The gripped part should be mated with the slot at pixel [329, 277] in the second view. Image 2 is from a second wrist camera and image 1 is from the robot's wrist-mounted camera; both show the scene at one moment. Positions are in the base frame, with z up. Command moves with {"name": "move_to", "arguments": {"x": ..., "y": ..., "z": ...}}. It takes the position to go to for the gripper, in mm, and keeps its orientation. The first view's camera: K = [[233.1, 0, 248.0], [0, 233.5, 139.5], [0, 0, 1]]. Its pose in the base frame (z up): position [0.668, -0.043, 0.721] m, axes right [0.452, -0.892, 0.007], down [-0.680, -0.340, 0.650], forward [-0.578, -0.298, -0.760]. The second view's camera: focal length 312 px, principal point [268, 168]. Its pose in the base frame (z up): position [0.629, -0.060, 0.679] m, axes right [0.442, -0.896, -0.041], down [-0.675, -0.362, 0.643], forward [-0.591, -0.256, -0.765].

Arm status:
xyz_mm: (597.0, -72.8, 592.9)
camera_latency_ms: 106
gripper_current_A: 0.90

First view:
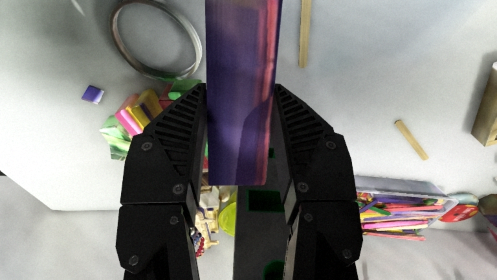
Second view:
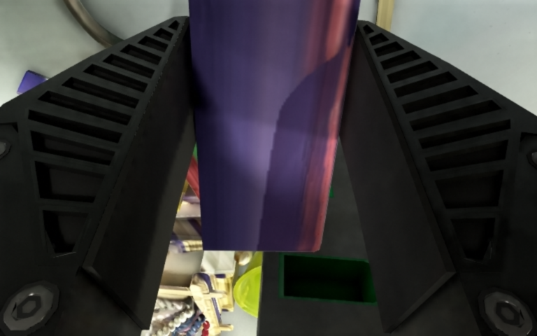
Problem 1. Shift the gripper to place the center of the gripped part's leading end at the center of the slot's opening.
{"name": "move_to", "arguments": {"x": 576.3, "y": -117.7, "z": 586.8}}

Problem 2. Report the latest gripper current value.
0.90 A
